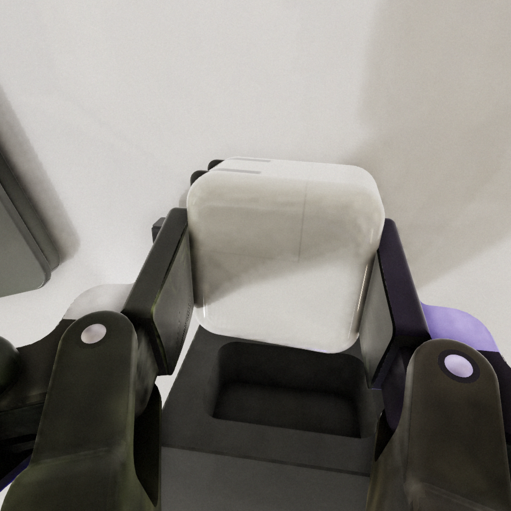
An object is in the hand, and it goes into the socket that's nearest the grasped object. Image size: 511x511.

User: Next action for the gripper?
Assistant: Twist the object 5° counterclockwise, as seen from its back end. Move the object 5.3 mm right and 9.3 mm closer to the camera. Then slide it straight in.

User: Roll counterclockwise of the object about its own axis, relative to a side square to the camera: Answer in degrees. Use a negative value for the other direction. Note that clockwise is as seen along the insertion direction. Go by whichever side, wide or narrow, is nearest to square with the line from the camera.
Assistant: -7

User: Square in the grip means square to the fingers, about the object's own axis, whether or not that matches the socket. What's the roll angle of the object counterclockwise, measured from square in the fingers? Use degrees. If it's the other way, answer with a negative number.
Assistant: -7

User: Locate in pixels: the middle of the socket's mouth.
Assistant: (289, 382)

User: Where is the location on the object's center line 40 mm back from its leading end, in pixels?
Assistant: (287, 190)

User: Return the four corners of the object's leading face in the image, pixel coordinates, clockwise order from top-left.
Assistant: (226, 289), (342, 306), (342, 360), (201, 335)

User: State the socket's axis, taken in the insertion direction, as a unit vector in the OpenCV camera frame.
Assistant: [-0.03, 0.88, 0.47]

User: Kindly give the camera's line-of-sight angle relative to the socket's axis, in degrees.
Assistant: 44°

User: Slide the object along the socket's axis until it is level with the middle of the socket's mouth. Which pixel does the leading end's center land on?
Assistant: (274, 359)
